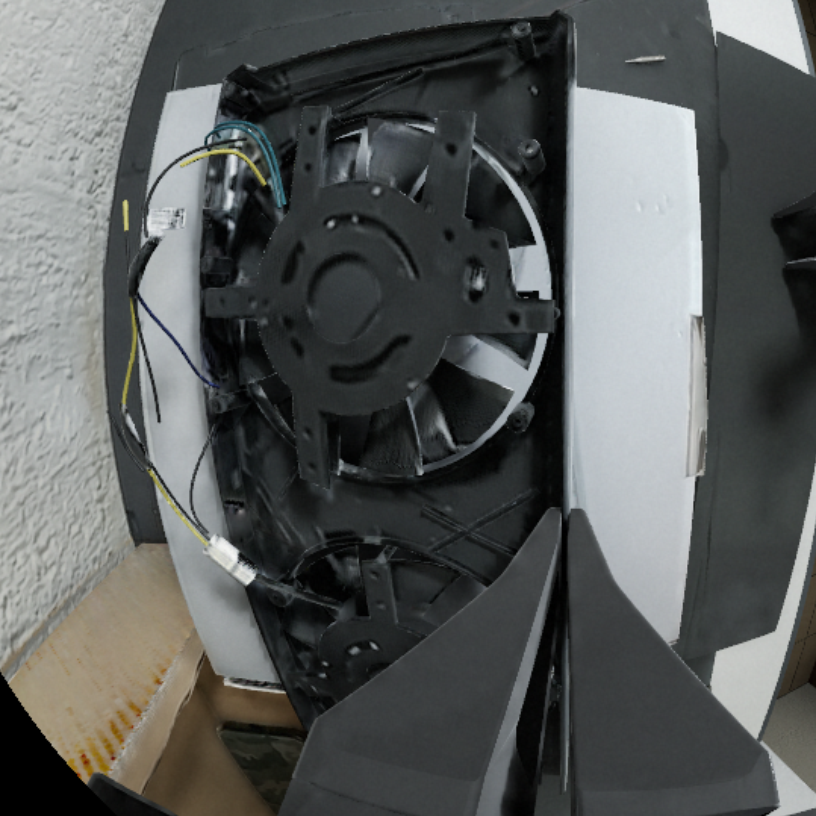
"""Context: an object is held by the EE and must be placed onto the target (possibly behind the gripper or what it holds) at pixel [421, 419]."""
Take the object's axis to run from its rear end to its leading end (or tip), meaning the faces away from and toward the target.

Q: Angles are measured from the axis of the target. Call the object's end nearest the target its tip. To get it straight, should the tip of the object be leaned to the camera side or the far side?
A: Lean it 7° to the far side.
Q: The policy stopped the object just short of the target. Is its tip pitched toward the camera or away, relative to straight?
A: Its tip is pitched toward the camera.
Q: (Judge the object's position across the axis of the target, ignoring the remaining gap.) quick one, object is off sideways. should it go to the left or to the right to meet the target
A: to the right
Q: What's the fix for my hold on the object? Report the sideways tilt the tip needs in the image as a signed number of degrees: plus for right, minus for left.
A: -19°
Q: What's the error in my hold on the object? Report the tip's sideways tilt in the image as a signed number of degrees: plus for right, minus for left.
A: 19°
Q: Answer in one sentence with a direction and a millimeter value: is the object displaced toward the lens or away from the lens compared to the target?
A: It is displaced 19.2 mm away from the lens.
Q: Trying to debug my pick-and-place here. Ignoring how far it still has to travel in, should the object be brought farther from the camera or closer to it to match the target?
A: Closer
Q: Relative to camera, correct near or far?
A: Near
